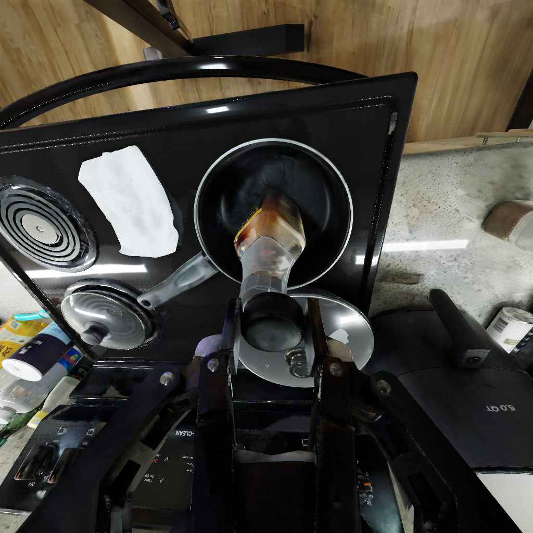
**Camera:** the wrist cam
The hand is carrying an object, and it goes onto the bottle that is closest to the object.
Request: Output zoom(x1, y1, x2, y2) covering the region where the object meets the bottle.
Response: zoom(210, 260, 360, 410)
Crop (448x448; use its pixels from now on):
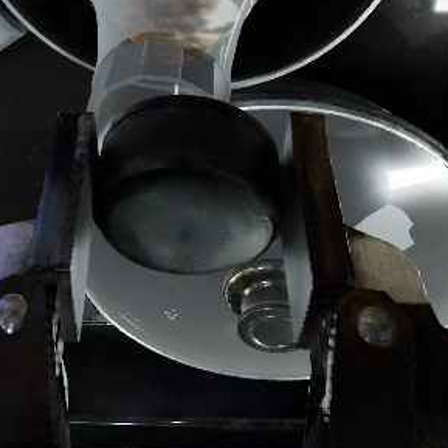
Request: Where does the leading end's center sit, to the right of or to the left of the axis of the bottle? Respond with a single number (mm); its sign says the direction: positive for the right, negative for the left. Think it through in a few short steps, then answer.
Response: Leading end at (190, 153), bottle at (157, 133)
Gap along the axis ≈ 6.0 mm
Pushed straight on, it lands at (191, 134)
Its miss has a component of 34.6 px to the right
Scale that way ≈ 4.26 px/mm
Offset = 34.6 / 4.26 = 8.1 mm
Final answer: 8.1
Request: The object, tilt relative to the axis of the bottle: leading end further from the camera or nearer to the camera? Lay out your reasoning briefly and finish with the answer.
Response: If it were straight, the object would be seen about 44° from end-on
It's seen about 48° from end-on
Its back end leans 48 - 44 = 4° further from the camera, so its leading end points nearer to the camera
Final answer: nearer
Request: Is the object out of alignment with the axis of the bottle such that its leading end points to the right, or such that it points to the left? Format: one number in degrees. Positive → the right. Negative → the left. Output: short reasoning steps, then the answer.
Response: Leading end at (190, 153)
10 mm back along its center line: (189, 188)
If it were straight, that would be at (188, 186)
The difference has a component of 0.7 px to the right
At about 4.7 px/mm, that's 0.7 / 4.7 = 0.1 mm
Its back end leans asin(0.1 / 10) = 1° that way, so its leading end points to the left
Final answer: -1
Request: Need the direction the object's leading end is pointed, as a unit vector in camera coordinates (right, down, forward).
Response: [0.06, -0.59, 0.81]
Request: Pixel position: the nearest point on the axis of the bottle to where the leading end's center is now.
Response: (154, 151)
